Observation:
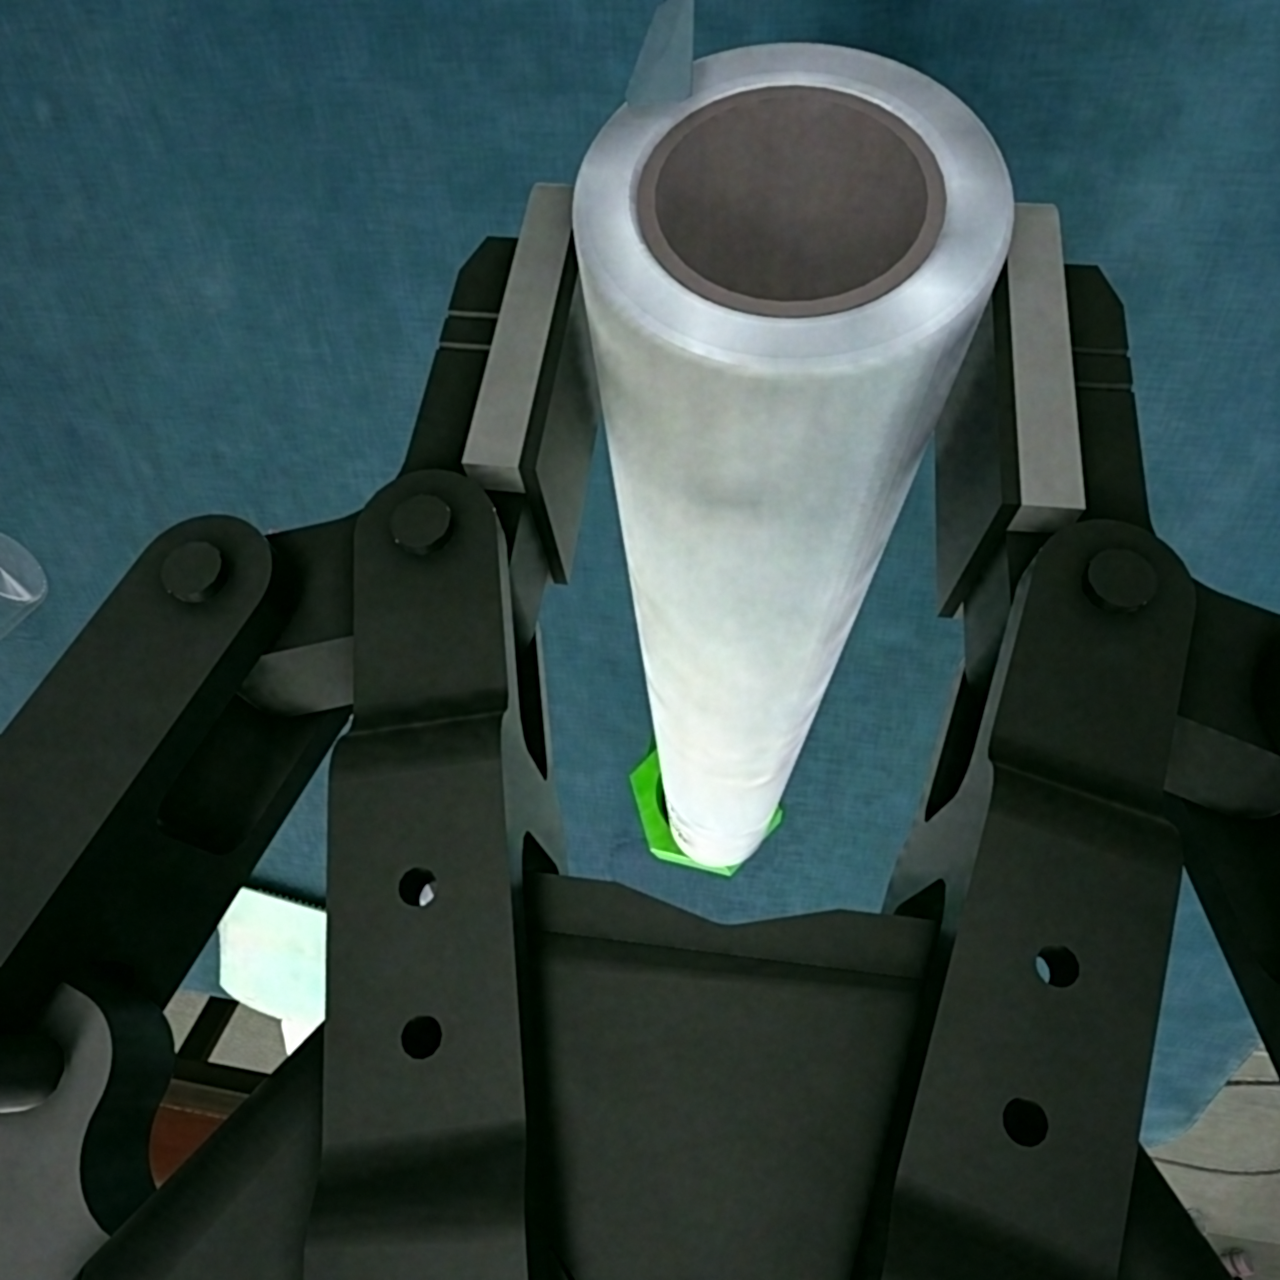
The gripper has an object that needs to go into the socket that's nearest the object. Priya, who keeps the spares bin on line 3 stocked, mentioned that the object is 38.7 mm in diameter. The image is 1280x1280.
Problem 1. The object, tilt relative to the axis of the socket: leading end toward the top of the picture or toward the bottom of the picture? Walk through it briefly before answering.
Leading end at (718, 817)
50 mm back along its center line: (721, 791)
If it were straight, that would be at (712, 798)
The difference has a component of 6.9 px toward the top of the picture
At about 2.88 px/mm, that's 6.9 / 2.88 = 2.4 mm
Its rear end leans asin(2.4 / 50) = 3° that way, so its leading end points toward the bottom of the picture
So: down
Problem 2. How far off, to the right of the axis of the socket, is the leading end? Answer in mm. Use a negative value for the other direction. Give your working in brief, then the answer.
Leading end at (718, 817), socket at (704, 792)
Gap along the axis ≈ 3.8 mm
Pushed straight in, it lands at (718, 818)
Its miss has a component of 13.5 px right
Scale that way ≈ 2.47 px/mm
Offset = 13.5 / 2.47 = 5.5 mm
So: 5.5
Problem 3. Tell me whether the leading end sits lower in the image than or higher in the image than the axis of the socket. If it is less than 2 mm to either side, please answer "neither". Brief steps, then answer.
Leading end at (718, 817), socket at (704, 792)
Gap along the axis ≈ 3.8 mm
Pushed straight in, it lands at (718, 818)
Its miss has a component of 26.8 px toward the bottom of the picture
Scale that way ≈ 2.48 px/mm
Offset = 26.8 / 2.48 = 10.8 mm
So: lower
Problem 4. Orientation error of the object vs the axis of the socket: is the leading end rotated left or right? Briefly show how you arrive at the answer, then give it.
Leading end at (718, 817)
50 mm back along its center line: (721, 791)
If it were straight, that would be at (712, 798)
The difference has a component of 9.3 px right
At about 2.88 px/mm, that's 9.3 / 2.88 = 3.2 mm
Its rear end leans asin(3.2 / 50) = 4° that way, so its leading end points left
So: left
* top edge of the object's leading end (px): (716, 770)
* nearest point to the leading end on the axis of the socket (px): (703, 790)
